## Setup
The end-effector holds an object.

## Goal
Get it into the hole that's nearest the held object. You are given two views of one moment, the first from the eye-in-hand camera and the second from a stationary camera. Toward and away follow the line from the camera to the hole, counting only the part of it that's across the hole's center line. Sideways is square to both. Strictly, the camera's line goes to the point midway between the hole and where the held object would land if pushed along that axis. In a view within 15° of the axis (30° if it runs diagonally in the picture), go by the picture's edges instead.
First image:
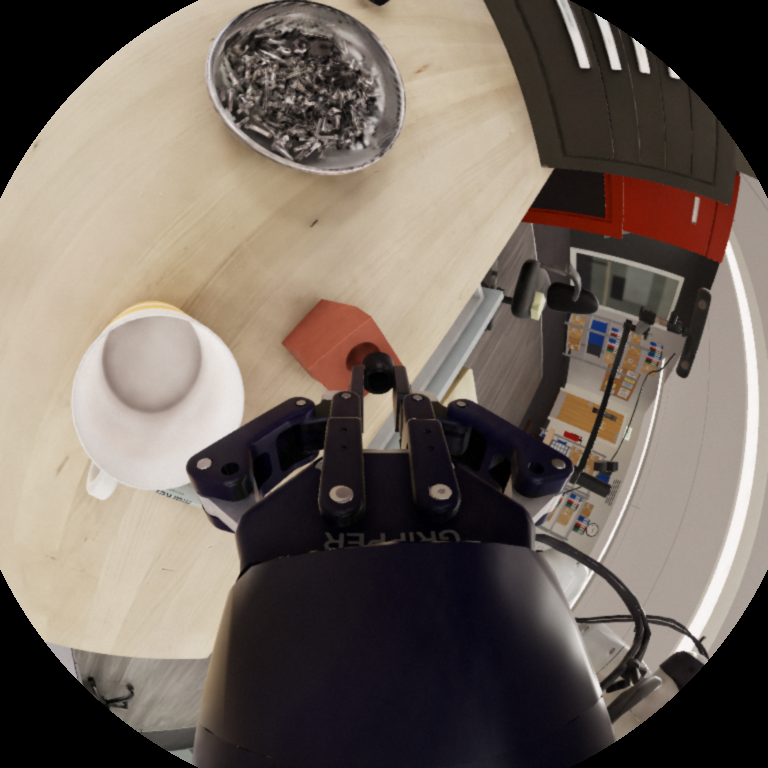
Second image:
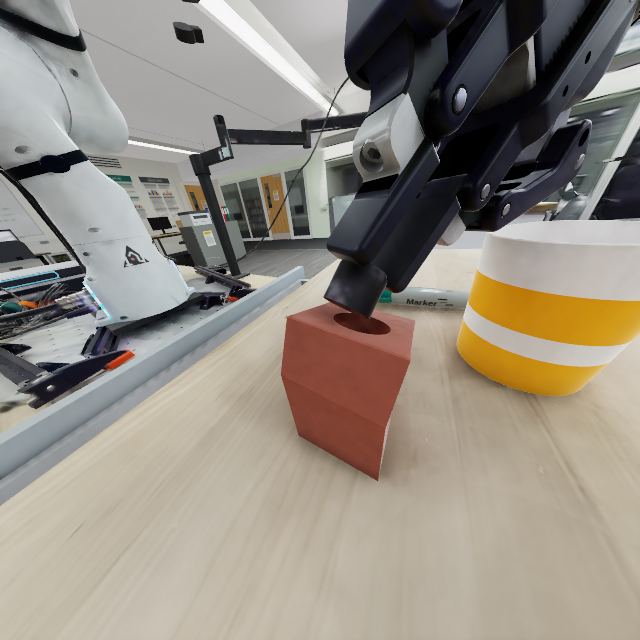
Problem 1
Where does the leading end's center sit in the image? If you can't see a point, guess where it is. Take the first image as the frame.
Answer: (377, 366)

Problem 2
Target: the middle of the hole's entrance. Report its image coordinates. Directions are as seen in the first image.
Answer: (363, 359)

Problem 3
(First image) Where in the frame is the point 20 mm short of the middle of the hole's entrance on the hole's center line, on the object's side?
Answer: (377, 374)

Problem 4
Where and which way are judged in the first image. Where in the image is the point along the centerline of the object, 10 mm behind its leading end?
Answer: (378, 374)

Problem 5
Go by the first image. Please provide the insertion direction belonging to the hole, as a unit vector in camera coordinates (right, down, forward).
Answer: [-0.44, -0.46, 0.77]

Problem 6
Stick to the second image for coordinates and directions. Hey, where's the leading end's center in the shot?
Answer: (345, 308)

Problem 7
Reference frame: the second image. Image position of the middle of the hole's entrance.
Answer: (361, 322)

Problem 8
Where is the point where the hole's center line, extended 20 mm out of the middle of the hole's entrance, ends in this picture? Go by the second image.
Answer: (373, 272)

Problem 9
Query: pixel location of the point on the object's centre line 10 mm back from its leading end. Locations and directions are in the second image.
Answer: (357, 285)

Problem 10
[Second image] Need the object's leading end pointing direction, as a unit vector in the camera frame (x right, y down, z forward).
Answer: [-0.44, 0.90, 0.04]

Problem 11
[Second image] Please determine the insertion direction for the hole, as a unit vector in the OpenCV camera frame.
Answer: [-0.16, 0.93, 0.33]

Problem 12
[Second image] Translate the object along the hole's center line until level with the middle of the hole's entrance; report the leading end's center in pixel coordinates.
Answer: (343, 319)

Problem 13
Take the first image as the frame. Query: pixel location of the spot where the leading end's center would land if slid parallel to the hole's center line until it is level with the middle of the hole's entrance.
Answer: (374, 362)

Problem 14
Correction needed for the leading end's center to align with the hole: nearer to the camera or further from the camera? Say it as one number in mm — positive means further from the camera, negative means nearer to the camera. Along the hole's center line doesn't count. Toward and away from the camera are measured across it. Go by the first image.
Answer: -7.0

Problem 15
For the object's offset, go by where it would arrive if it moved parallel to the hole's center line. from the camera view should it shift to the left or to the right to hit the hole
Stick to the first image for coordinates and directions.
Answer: to the left

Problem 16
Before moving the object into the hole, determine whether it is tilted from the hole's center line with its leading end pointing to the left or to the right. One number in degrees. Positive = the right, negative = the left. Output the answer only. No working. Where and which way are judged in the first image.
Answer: 20

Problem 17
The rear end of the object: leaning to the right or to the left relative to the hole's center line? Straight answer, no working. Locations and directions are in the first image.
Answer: left

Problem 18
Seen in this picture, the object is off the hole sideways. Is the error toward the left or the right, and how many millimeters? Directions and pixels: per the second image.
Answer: Toward the left, 7.4 mm
